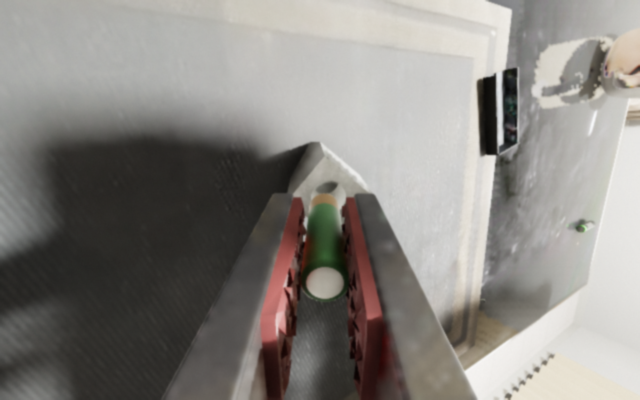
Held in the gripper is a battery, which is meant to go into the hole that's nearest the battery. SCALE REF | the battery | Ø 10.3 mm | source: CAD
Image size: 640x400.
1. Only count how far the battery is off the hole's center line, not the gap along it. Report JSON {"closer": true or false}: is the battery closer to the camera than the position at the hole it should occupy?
{"closer": true}

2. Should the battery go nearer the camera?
No

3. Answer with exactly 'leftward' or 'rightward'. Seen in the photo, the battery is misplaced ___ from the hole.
leftward

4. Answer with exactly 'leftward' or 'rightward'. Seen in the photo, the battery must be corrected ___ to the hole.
rightward

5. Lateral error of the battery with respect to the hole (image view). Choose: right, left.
Left

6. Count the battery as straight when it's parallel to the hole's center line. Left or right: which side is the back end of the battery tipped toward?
Left
